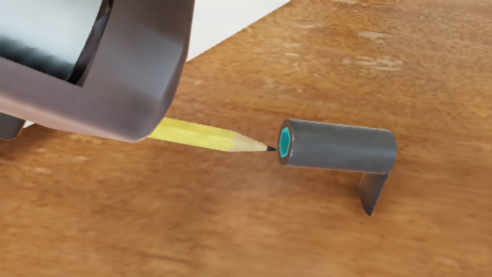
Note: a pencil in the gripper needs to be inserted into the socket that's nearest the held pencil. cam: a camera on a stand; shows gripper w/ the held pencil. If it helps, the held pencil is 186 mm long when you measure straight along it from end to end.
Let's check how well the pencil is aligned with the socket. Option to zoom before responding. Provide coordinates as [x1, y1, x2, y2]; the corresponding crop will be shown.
[210, 100, 330, 220]
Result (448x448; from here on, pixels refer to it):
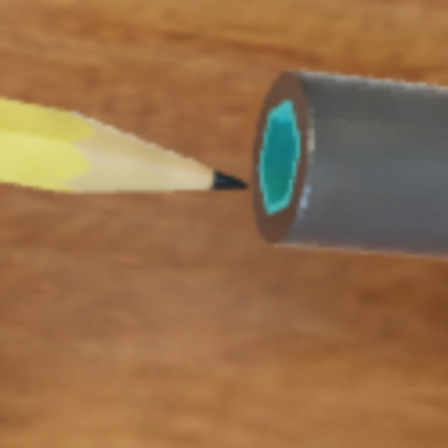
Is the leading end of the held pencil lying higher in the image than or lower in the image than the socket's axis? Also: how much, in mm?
Lower, 3.1 mm
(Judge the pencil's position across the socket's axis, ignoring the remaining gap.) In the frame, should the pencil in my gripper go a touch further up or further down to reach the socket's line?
up
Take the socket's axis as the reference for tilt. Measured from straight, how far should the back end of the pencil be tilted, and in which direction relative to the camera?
8°, away from the camera
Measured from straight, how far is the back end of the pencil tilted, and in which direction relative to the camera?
8°, toward the camera
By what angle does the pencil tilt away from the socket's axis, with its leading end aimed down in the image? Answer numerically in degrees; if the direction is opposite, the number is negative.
5
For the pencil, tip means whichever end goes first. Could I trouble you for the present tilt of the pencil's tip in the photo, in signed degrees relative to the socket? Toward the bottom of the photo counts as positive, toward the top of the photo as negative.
+5°
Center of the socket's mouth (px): (278, 157)
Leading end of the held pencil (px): (249, 186)
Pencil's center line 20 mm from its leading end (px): (58, 150)
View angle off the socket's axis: 72°
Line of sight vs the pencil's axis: 64°
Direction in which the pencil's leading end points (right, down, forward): [0.91, 0.18, 0.37]
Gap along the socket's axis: 2.9 mm
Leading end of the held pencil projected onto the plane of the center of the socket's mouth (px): (276, 189)
